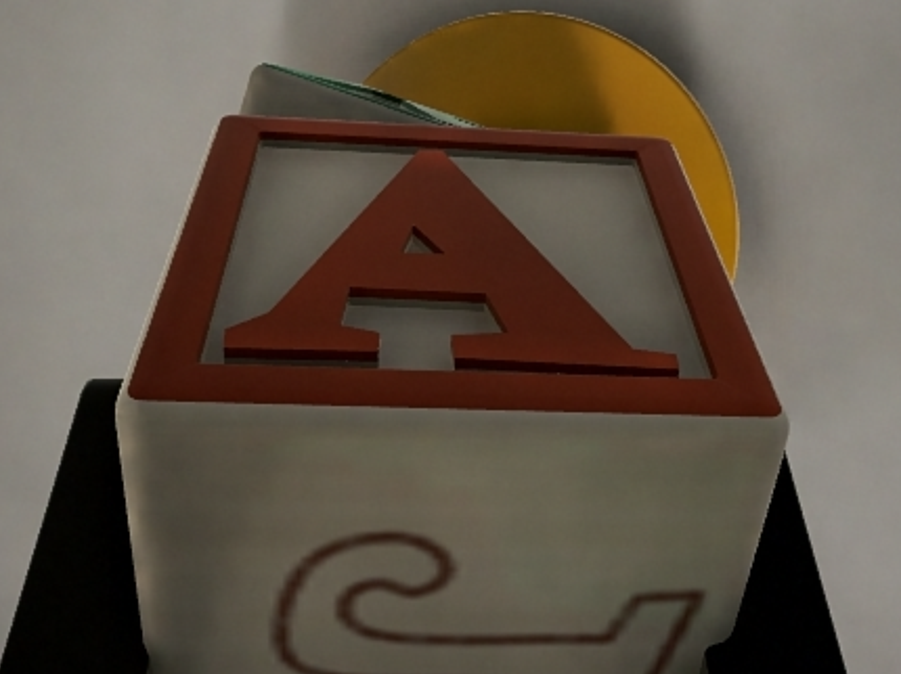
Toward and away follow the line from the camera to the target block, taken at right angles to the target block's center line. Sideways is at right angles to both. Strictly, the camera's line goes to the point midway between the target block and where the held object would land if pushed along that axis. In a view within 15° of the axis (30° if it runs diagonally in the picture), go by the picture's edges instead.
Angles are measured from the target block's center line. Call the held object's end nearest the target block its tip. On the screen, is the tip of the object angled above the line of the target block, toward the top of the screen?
Yes

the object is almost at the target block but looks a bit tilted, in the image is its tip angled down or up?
its tip is angled up.

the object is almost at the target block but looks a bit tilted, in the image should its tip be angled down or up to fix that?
its tip should be angled down.

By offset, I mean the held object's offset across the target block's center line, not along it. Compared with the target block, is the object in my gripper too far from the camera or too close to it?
It's too close to the camera.

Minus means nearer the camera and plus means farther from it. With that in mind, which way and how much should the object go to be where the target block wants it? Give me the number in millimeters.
+8 mm

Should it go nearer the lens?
No

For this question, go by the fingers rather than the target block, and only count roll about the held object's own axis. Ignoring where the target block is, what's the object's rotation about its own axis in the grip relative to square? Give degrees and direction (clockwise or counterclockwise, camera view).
2° clockwise

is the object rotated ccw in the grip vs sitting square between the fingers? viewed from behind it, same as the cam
no

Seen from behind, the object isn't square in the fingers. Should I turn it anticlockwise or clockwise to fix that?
anticlockwise

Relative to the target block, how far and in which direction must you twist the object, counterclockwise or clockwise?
Twist it 12° clockwise.

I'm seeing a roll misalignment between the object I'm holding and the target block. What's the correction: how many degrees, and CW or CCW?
12° CW

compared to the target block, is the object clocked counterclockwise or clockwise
counterclockwise

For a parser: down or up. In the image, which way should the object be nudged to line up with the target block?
up

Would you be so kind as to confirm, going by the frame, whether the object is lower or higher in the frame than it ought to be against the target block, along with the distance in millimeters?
Lower, 4 mm
